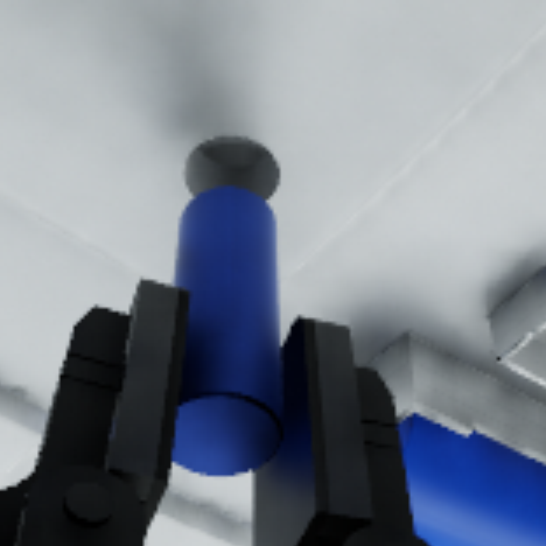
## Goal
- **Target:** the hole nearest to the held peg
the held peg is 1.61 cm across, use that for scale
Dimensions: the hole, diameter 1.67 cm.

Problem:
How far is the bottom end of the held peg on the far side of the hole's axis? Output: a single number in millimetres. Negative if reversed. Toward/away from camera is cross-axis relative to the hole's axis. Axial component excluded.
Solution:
0.3
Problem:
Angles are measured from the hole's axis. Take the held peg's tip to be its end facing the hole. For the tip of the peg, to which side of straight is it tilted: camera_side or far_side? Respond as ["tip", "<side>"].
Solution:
["tip", "far_side"]
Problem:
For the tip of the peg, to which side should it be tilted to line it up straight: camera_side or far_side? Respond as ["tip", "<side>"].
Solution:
["tip", "camera_side"]
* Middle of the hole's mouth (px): (231, 175)
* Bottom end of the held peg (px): (227, 225)
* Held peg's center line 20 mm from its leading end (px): (225, 300)
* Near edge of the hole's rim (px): (234, 136)
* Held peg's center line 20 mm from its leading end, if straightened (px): (220, 310)
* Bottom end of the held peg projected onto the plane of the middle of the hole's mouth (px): (232, 176)
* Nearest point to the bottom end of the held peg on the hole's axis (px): (227, 224)
